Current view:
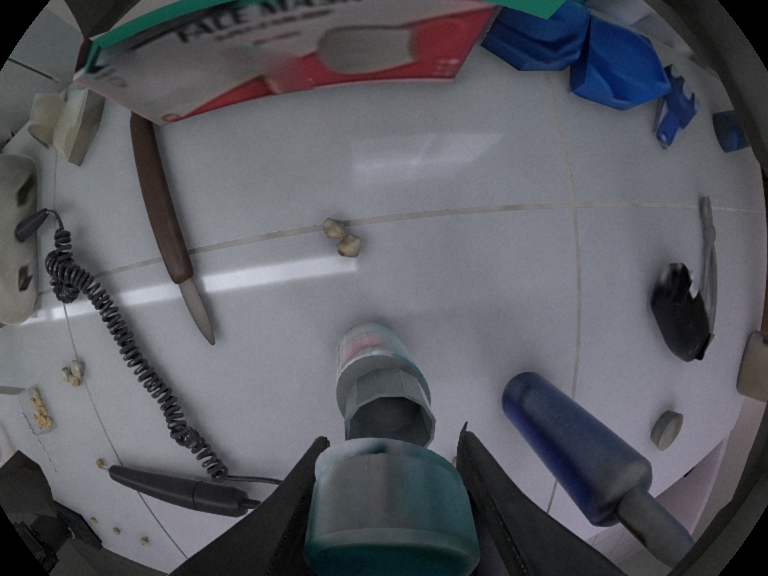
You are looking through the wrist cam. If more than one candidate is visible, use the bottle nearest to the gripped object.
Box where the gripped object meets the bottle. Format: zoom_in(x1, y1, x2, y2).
zoom_in(230, 306, 500, 576)
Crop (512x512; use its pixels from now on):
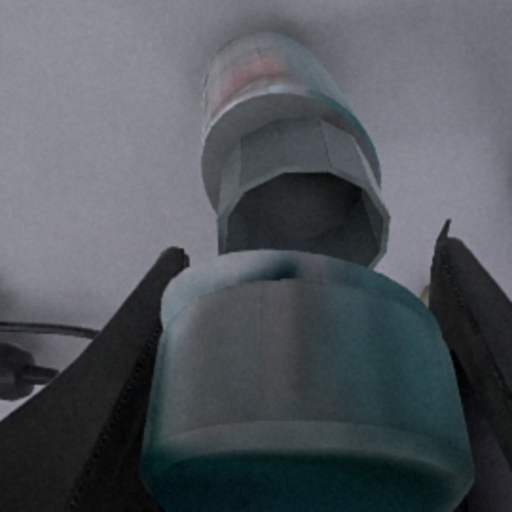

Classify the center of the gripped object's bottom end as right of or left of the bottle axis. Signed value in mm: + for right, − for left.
-2.4

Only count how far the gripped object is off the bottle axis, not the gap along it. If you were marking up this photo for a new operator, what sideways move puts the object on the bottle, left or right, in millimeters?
Right, 2.4 mm

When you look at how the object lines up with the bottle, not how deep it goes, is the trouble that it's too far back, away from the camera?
No

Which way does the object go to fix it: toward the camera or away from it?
Away from the camera, 0.9 mm.

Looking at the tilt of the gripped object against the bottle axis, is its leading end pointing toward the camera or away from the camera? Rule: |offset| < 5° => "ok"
Toward
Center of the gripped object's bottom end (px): [302, 350]
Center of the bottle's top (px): [304, 239]
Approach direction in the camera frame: [-0.06, -0.14, 0.99]
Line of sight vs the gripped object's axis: 58°
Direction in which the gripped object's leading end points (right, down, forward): [0.06, -0.33, 0.94]

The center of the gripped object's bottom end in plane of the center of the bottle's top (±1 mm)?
No
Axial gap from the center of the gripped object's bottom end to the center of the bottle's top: 28.1 mm
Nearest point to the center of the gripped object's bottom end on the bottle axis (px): [321, 352]
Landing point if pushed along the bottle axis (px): [290, 236]
